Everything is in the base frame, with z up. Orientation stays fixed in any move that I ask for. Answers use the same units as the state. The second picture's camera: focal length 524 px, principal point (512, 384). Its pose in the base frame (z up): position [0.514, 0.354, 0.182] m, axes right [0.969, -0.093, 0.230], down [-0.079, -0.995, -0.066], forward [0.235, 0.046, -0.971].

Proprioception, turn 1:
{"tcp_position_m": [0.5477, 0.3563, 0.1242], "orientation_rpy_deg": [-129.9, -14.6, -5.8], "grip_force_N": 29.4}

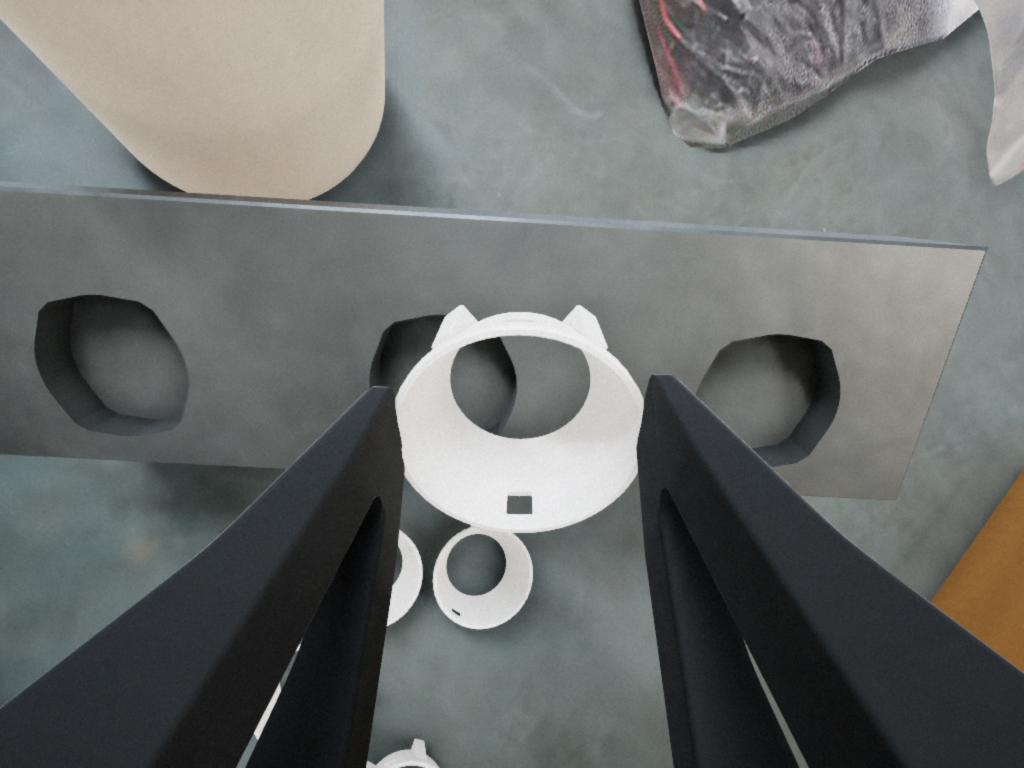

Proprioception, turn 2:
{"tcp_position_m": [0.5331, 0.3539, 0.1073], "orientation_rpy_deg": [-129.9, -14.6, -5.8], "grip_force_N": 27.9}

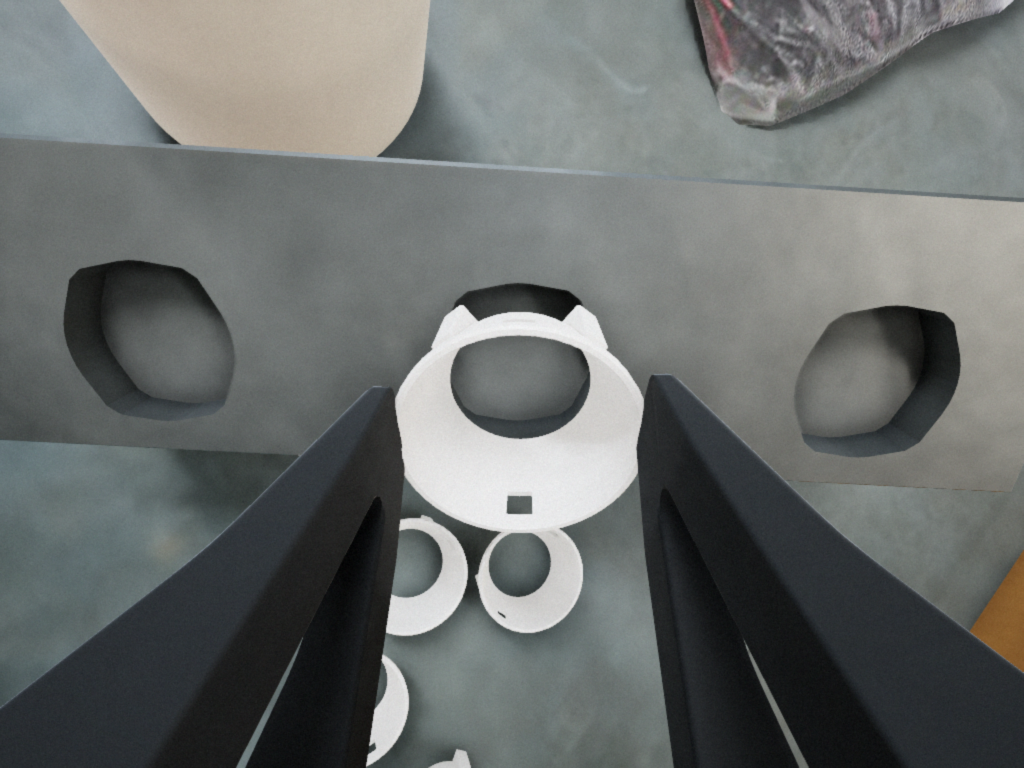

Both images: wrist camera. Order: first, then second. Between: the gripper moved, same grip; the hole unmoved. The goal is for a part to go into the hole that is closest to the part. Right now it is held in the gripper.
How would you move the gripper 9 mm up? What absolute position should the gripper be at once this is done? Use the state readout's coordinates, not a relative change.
[0.5331, 0.3539, 0.1163]

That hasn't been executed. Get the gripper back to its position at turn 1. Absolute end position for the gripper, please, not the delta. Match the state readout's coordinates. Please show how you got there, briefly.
Now at [0.5331, 0.3539, 0.1073]
Move by [0.0146, 0.0024, 0.0169]
x: 0.5331 + 0.0146 = 0.5477
y: 0.3539 + 0.0024 = 0.3563
z: 0.1073 + 0.0169 = 0.1242
Answer: [0.5477, 0.3563, 0.1242]
